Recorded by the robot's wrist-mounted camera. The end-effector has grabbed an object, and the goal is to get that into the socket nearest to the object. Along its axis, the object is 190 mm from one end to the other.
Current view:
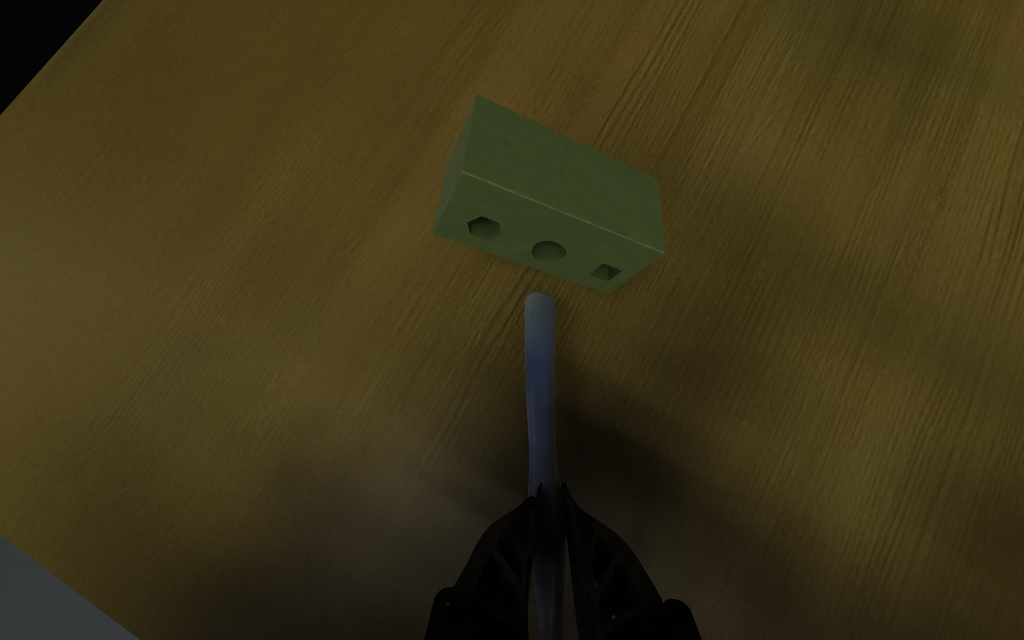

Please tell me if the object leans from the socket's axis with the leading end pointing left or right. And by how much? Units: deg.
left, 5°

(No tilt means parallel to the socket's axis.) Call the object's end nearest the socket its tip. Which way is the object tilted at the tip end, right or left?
Left

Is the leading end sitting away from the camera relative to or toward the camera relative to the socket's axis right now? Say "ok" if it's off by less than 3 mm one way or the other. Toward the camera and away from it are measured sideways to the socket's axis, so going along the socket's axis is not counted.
away

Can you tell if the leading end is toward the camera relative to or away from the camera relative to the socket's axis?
away

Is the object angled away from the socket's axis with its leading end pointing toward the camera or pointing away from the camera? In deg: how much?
toward, 1°

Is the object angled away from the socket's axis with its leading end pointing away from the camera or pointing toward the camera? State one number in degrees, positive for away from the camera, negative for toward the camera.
-1

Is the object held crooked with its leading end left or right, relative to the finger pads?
left

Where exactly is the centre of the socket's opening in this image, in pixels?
(548, 251)

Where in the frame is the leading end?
(538, 295)

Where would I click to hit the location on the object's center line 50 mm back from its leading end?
(541, 393)

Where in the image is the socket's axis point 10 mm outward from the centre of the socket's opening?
(547, 268)

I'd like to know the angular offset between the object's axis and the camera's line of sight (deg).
60°

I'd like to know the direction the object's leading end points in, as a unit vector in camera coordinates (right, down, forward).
[0.01, -0.89, 0.45]

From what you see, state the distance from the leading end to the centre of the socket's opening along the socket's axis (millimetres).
19.5 mm

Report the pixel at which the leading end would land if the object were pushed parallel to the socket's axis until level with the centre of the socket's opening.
(541, 263)

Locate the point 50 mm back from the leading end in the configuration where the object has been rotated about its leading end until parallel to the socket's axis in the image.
(531, 392)
